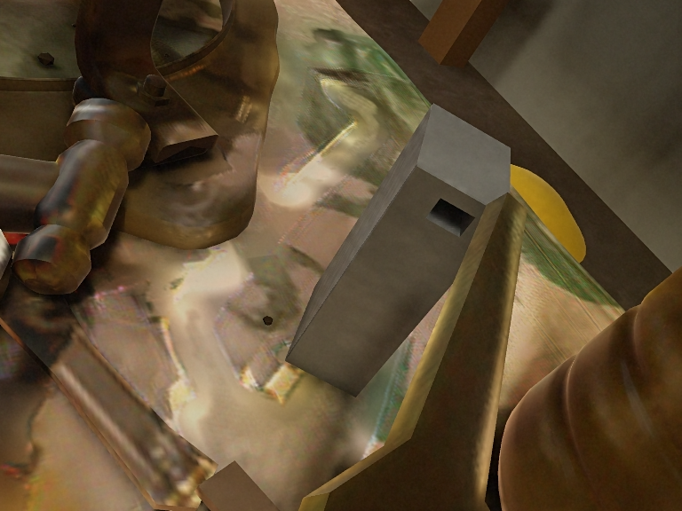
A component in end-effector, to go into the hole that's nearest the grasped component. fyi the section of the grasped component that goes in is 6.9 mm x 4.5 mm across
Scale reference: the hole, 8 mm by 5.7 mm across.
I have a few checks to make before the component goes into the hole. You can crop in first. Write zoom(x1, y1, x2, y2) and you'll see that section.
zoom(262, 20, 682, 440)
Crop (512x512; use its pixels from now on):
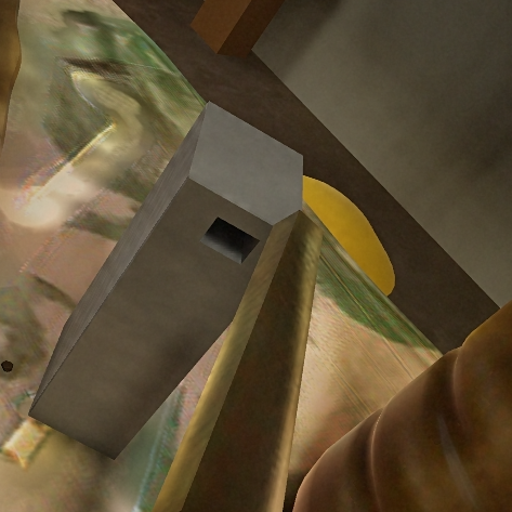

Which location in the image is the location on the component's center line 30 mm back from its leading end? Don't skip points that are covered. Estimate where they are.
(253, 395)

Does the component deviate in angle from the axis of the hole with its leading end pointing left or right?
right

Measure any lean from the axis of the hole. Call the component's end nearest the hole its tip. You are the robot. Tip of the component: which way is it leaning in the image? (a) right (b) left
a

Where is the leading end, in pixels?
(298, 227)

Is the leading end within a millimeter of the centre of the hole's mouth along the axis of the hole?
no

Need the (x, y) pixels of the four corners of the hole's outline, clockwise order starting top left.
(217, 216), (260, 240), (240, 264), (199, 241)

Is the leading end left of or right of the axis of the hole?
right

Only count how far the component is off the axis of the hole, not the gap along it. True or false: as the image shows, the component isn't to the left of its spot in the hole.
True

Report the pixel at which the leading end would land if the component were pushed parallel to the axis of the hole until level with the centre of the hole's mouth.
(299, 175)

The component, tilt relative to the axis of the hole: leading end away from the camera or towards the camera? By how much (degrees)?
towards, 8°

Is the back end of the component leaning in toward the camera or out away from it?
away

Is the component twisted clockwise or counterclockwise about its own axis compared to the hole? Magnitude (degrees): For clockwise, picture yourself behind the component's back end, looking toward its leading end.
clockwise, 16°

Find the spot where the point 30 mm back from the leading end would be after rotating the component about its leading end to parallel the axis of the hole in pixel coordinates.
(295, 375)

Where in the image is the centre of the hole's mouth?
(229, 241)

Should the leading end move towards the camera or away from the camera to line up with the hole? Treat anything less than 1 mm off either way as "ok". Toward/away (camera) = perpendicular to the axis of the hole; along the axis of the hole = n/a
away

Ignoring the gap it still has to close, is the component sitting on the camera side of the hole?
Yes
